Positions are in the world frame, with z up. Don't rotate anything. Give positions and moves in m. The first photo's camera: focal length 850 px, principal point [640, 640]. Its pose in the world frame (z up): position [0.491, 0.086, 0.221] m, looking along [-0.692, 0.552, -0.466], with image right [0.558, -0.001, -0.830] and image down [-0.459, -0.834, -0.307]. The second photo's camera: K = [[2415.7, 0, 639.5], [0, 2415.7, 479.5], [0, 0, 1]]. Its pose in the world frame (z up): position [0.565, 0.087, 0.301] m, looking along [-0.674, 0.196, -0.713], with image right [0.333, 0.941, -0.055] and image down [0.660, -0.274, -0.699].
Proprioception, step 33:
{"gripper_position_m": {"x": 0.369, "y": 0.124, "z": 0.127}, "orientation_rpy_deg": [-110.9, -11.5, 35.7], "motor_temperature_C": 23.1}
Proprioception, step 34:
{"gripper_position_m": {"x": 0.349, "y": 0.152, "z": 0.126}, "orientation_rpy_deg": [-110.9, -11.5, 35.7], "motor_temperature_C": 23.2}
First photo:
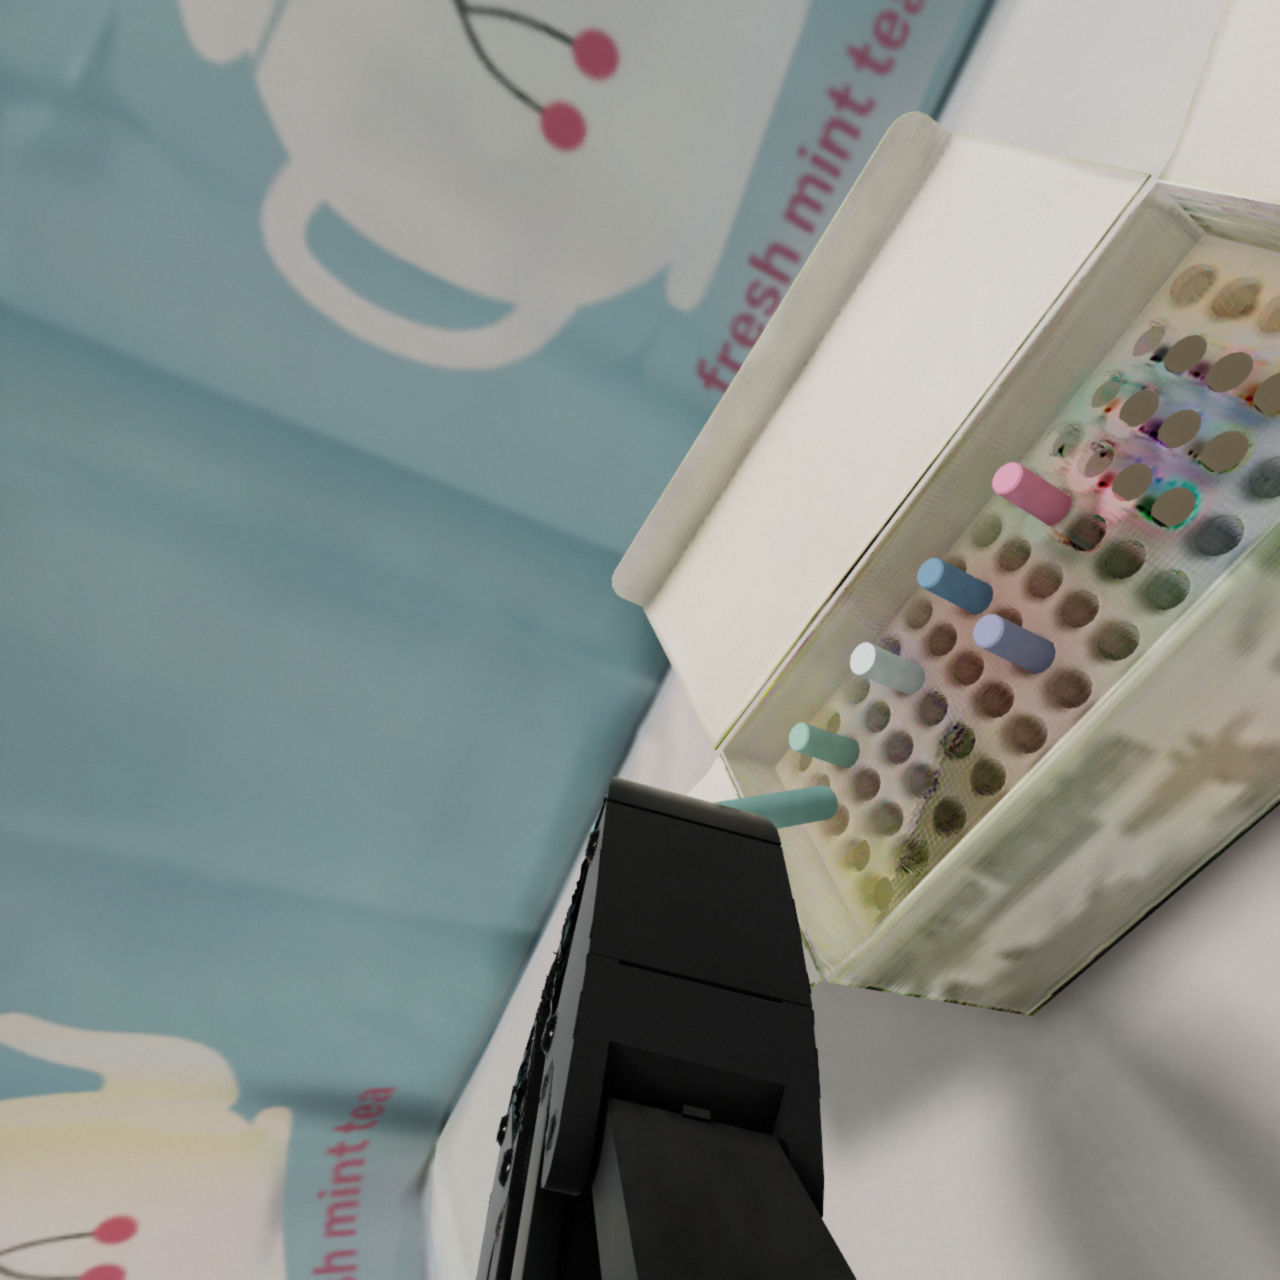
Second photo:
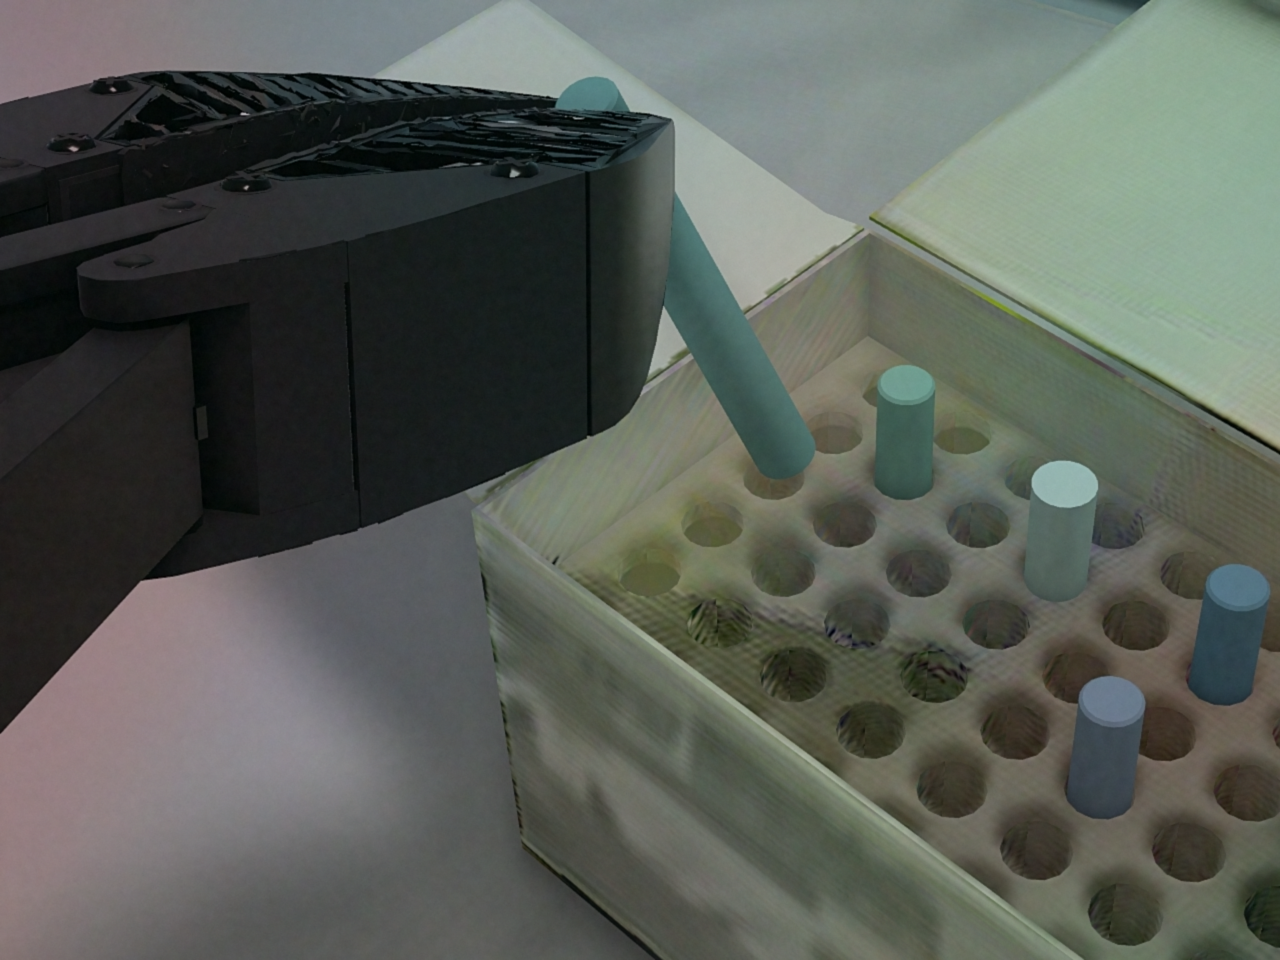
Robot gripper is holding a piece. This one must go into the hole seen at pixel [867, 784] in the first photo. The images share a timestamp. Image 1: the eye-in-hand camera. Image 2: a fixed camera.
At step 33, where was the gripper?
{"x": 0.369, "y": 0.124, "z": 0.127}
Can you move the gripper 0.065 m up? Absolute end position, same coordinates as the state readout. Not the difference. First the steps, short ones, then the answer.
Now at {"x": 0.349, "y": 0.152, "z": 0.126}
Move by {"x": 0.000, "y": 0.000, "z": 0.065}
x: 0.349 + 0.000 = 0.349
y: 0.152 + 0.000 = 0.152
z: 0.126 + 0.065 = 0.191
Answer: {"x": 0.349, "y": 0.152, "z": 0.191}
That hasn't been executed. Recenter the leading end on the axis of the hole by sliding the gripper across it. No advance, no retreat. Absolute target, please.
{"x": 0.351, "y": 0.160, "z": 0.126}
